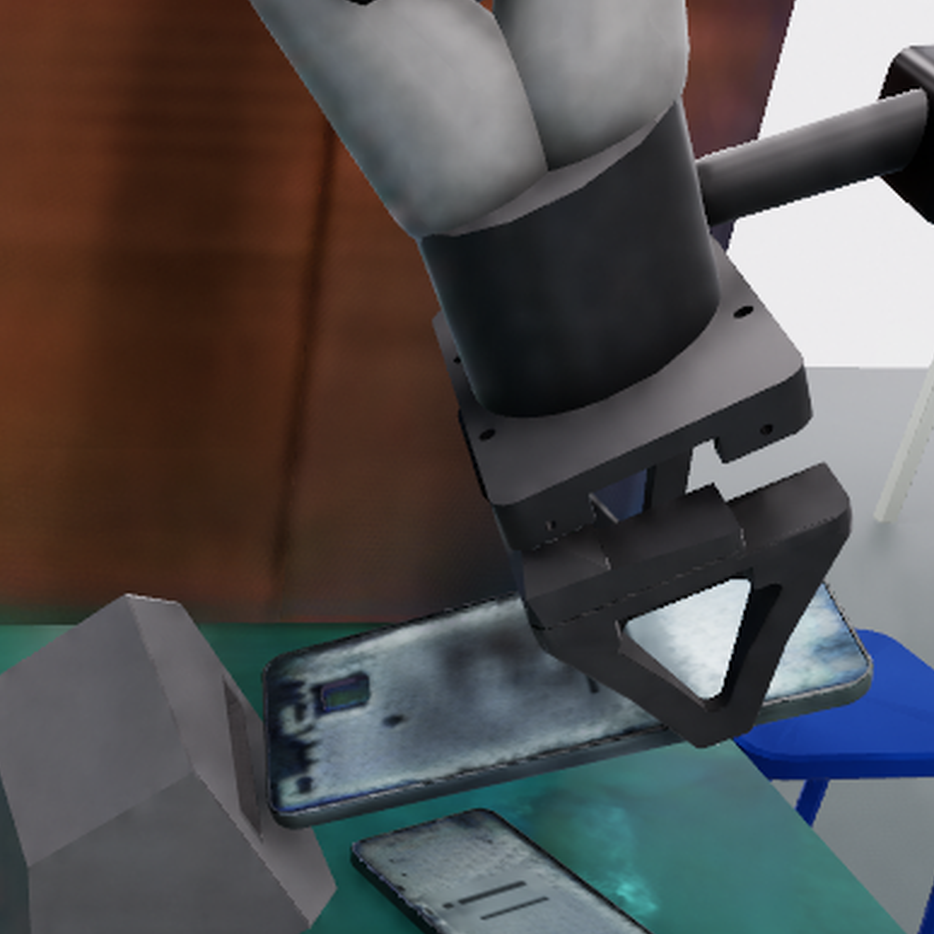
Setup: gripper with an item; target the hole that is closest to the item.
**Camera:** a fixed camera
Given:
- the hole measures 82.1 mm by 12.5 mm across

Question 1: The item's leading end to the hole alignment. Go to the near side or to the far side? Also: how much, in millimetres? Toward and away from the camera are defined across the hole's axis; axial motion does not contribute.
Can't tell exactly from this view: probably between 8.0 mm to the near side and 8.0 mm to the far side. A closer look or another angle would help.

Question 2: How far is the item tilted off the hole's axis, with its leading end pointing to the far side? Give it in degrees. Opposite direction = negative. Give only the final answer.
-1

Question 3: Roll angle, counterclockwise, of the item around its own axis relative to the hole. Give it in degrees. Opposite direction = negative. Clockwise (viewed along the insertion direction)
+9

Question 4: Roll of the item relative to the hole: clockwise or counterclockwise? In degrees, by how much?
9 degrees counterclockwise
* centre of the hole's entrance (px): (241, 753)
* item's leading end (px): (266, 742)
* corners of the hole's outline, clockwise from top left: (223, 678), (242, 706), (262, 839), (240, 809)
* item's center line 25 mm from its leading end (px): (345, 723)
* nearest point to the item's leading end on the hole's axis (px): (264, 740)
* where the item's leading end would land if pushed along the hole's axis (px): (244, 755)
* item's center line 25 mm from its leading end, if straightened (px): (336, 702)
